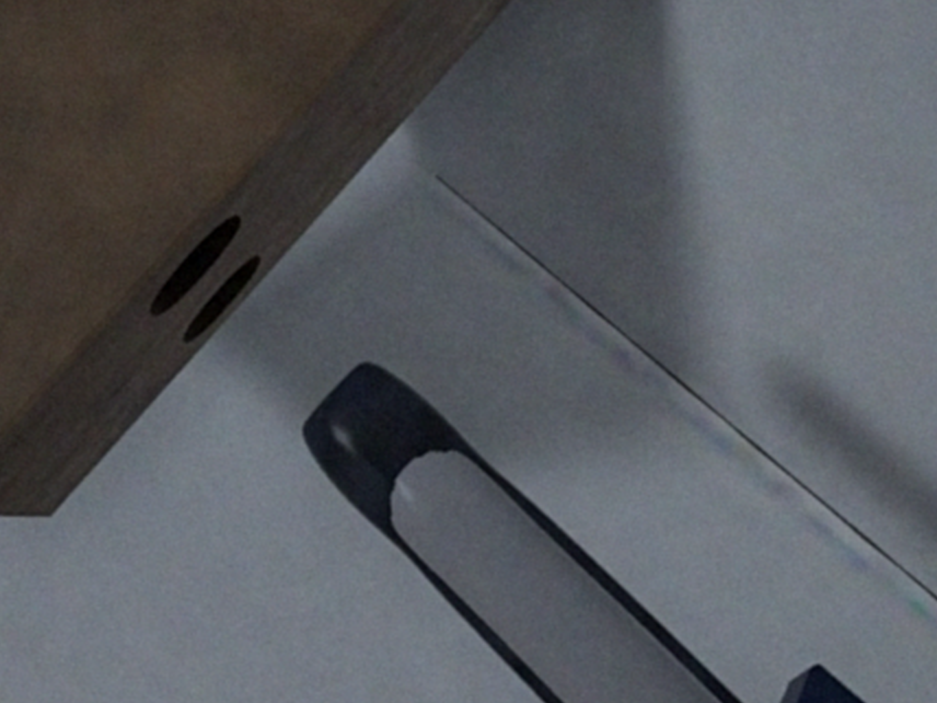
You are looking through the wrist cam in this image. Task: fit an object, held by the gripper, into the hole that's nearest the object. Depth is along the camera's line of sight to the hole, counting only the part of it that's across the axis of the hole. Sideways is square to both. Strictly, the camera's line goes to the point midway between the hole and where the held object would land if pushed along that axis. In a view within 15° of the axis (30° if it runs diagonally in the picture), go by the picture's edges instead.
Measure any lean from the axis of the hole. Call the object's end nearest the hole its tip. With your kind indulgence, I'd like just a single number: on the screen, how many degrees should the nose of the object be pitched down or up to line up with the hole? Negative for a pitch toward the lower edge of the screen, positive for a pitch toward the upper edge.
-2°
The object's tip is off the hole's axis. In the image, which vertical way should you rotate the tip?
Down
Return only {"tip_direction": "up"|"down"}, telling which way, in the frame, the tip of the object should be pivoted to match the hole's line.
{"tip_direction": "down"}
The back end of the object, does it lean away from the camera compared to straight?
No
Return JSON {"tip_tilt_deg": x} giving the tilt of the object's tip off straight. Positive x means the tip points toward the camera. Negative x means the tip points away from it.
{"tip_tilt_deg": -2}
